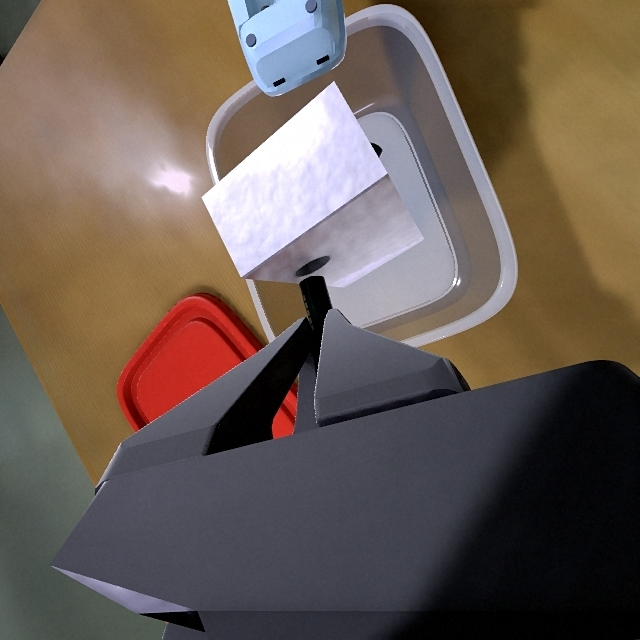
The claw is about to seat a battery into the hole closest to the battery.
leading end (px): (310, 277)
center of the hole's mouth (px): (312, 266)
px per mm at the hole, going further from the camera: 0.7
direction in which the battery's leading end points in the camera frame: [-0.26, -0.94, 0.21]
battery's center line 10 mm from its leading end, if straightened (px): (322, 300)
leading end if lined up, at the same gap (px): (316, 274)
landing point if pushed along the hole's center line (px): (306, 270)

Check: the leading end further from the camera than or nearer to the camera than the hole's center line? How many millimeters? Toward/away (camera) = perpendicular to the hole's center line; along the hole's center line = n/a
0 mm

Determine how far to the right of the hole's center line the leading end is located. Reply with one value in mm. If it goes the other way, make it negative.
-3

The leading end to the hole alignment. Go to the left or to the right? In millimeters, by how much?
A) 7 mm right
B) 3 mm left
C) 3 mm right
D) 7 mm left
C

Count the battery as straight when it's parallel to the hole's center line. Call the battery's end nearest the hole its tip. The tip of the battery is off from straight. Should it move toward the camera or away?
toward

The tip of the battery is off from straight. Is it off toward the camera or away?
away

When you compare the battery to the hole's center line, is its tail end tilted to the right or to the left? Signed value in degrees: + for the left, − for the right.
11

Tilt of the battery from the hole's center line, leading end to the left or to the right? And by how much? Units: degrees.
11° right
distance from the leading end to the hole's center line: 3 mm
